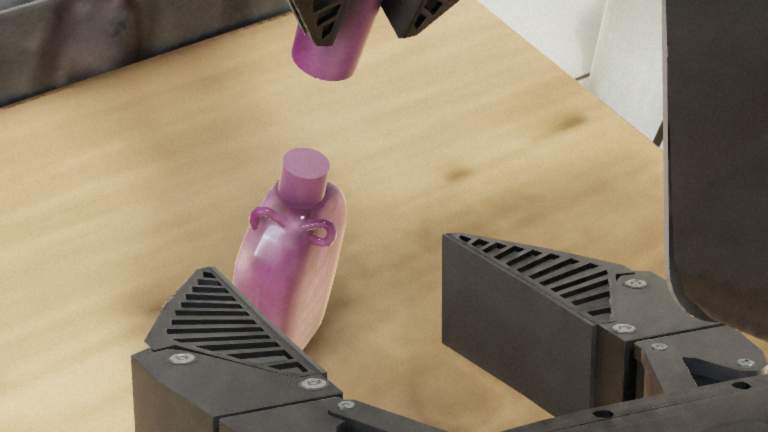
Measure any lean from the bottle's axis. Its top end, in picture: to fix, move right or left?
left
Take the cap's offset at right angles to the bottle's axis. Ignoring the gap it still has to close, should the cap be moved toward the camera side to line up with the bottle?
No
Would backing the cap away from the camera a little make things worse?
No
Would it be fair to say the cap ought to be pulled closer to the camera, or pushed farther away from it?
pushed
